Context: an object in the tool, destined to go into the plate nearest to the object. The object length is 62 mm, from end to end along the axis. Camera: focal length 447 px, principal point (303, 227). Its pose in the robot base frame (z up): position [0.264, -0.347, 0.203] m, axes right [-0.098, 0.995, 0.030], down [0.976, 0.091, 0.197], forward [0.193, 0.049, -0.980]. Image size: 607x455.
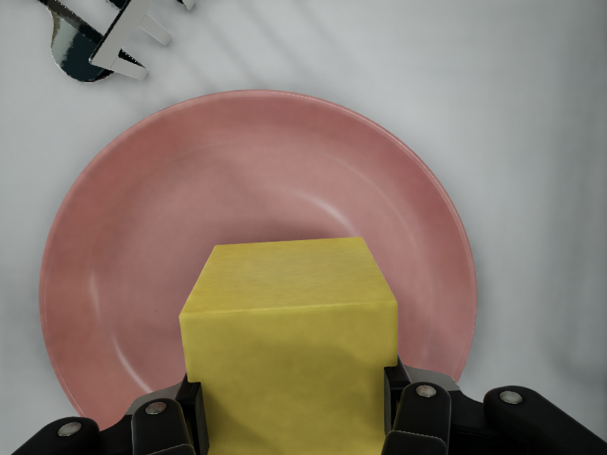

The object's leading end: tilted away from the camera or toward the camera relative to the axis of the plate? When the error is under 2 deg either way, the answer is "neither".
Toward
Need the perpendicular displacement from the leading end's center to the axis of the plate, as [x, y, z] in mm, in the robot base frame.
[10.7, -13.2, 0.0]
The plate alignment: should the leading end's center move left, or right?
Left
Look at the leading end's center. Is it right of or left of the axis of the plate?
Right
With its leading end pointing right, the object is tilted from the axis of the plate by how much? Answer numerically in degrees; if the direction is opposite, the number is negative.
0
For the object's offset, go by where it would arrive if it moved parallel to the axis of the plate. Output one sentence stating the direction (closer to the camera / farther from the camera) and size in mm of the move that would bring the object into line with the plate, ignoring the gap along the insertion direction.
Move it 10.5 mm farther from the camera.
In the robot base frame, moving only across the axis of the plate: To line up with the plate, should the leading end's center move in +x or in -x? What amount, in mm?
+x, 10.7 mm
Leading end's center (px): (292, 306)
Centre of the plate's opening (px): (261, 316)
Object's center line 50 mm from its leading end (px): (294, 377)
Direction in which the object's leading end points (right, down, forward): [-0.03, -0.27, 0.96]
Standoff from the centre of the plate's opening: 12.6 mm
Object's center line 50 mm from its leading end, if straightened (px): (294, 366)
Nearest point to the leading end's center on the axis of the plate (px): (259, 328)
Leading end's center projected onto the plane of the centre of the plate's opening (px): (292, 296)
